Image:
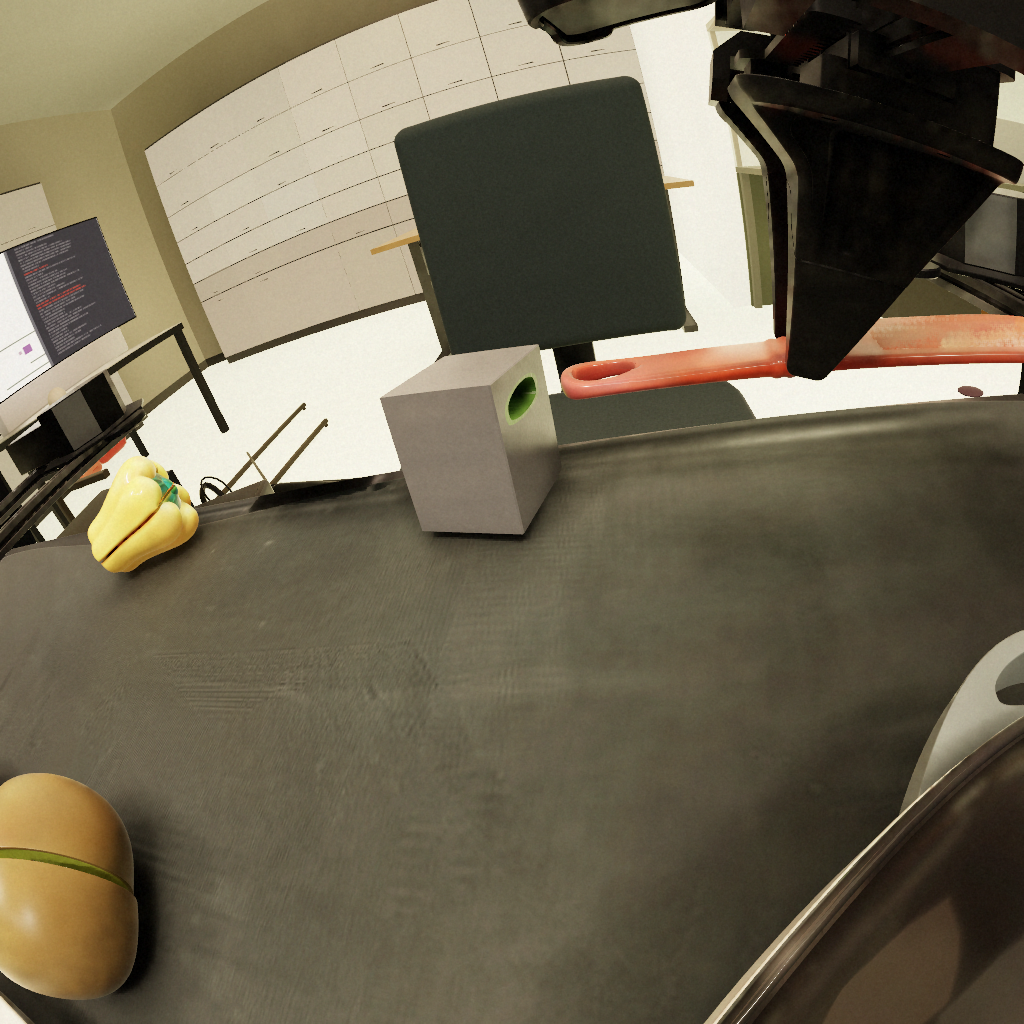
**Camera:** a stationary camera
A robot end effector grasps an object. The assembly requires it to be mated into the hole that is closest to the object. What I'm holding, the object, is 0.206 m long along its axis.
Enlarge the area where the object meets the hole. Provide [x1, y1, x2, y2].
[370, 150, 880, 660]
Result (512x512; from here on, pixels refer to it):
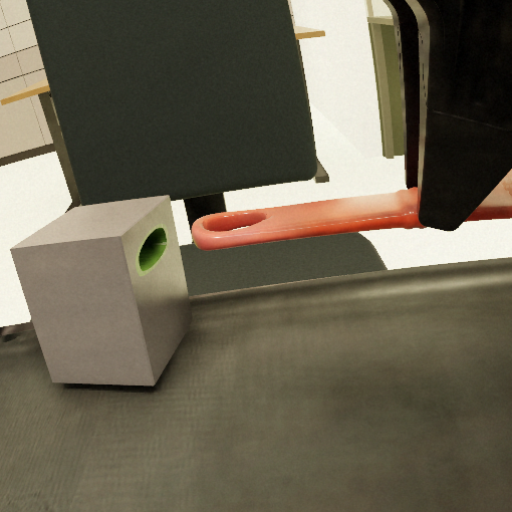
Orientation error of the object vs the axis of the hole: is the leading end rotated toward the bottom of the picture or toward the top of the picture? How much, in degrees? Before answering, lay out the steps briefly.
Leading end at [193, 234]
50 mm back along its center line: [353, 211]
If it were straight, that would be at [355, 226]
The difference has a component of 15.0 px toward the top of the picture
At about 3.41 px/mm, that's 15.0 / 3.41 = 4.4 mm
Its back end leans asin(4.4 / 50) = 5° that way, so its leading end points toward the bottom of the picture
Final answer: 5 deg down
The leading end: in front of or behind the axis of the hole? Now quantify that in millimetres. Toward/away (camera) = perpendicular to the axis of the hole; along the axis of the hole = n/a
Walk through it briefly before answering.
Leading end at [193, 234], hole at [153, 248]
Gap along the axis ≈ 14.6 mm
Pushed straight in, it lands at [150, 237]
Its miss has a component of 1.8 px toward the viewer
Scale that way ≈ 1.17 px/mm
Offset = 1.8 / 1.17 = 1.5 mm
Final answer: 1.5 mm in front
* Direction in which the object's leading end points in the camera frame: [-0.91, 0.08, 0.41]
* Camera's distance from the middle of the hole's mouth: 17.4 cm
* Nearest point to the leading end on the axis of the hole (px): [195, 245]
